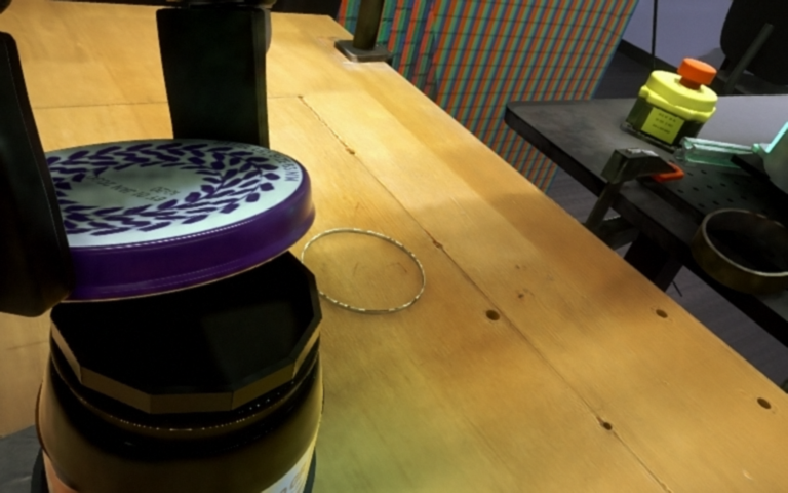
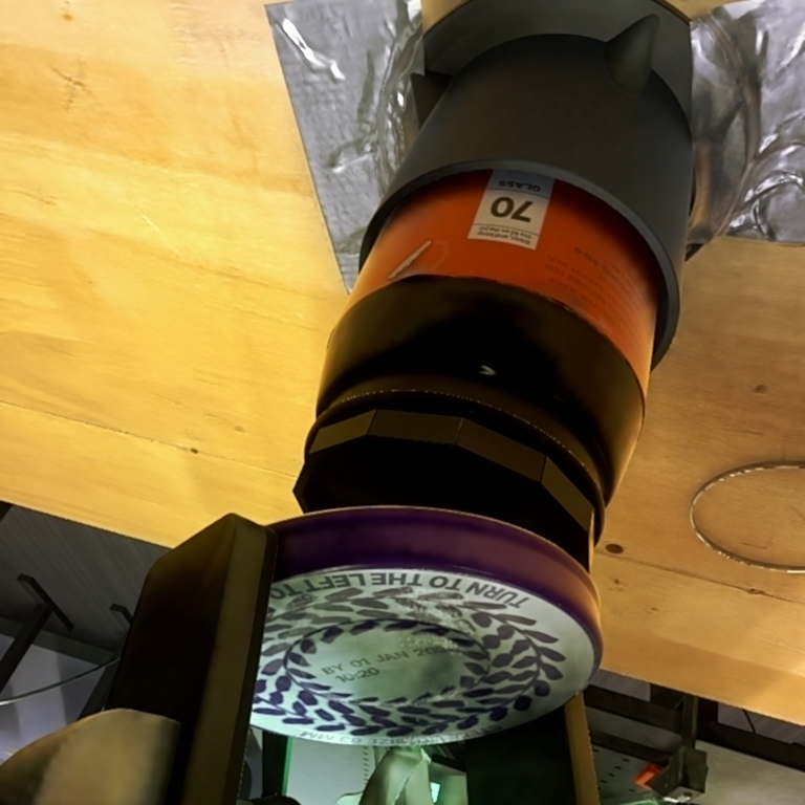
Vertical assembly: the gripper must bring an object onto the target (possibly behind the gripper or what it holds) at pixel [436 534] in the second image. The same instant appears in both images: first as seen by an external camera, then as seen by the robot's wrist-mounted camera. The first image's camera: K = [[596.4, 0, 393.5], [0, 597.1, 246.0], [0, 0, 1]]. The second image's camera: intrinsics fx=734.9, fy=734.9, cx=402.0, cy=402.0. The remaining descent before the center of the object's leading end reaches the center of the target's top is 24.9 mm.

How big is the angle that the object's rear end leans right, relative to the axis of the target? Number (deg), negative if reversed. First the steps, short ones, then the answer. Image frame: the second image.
Leading end at [387, 624]
10 mm back along its center line: [387, 686]
If it were straight, that would be at [367, 685]
The difference has a component of 19.0 px right
At about 6.59 px/mm, that's 19.0 / 6.59 = 2.9 mm
Its rear end leans asin(2.9 / 10) = 17° that way, so its leading end points left
Answer: +17

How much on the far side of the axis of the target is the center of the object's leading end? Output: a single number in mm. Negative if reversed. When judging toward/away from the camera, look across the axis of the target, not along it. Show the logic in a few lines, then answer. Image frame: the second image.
The second image: leading end at [387, 624], target at [436, 534]
The first image: leading end at [143, 219], target at [196, 293]
Let g be the gap along the axis, d the offset away from the second image's camera, and s the offset to the right in the second image
s ≈ -3.5 mm
In the second image it looks 16.1 mm out along the axis: 0.87 g + 0.49 d + 0.01 s = 16.1
In the first image it looks -10.6 mm across the axis (right is positive): 0.98 d - 0.21 s = -10.6
Solving: g = 25.1 mm, d = -11.6 mm
Answer: -11.6

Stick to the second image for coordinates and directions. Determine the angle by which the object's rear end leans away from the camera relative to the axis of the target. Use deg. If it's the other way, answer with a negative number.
-5
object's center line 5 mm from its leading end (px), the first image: [139, 195]
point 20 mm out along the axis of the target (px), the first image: [200, 224]
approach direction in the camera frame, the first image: [-0.23, 0.78, 0.58]
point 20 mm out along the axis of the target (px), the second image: [407, 630]
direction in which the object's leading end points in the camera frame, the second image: [-0.01, -0.73, 0.68]
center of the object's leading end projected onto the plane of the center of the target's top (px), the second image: [427, 498]
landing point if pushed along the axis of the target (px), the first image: [145, 310]

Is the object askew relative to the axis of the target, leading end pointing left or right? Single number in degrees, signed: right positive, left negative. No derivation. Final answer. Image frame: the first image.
+8

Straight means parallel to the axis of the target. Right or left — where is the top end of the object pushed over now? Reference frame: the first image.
It is pushed over to the left.
